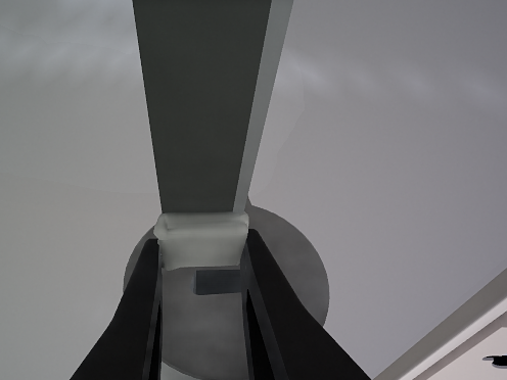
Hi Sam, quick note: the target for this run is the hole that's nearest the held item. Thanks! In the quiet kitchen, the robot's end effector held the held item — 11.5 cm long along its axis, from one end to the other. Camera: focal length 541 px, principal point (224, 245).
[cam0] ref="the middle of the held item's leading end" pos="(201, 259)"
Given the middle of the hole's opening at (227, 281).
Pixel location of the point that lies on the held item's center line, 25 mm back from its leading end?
(203, 227)
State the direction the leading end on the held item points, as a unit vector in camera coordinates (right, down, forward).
[-0.06, 0.32, 0.94]
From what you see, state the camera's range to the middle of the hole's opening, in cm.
18.5 cm
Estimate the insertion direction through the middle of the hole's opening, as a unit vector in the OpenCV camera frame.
[-0.06, 0.55, 0.83]
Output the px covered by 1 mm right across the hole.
2.9
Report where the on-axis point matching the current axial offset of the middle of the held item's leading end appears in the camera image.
(234, 224)
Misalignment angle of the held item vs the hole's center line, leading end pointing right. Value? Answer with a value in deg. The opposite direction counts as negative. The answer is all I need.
-1
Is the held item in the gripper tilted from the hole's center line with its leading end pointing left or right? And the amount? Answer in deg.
1 deg left
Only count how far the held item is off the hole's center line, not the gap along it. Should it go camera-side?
No.
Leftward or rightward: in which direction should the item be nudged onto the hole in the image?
Rightward
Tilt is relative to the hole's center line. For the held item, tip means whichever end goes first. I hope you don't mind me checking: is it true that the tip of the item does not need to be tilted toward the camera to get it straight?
No
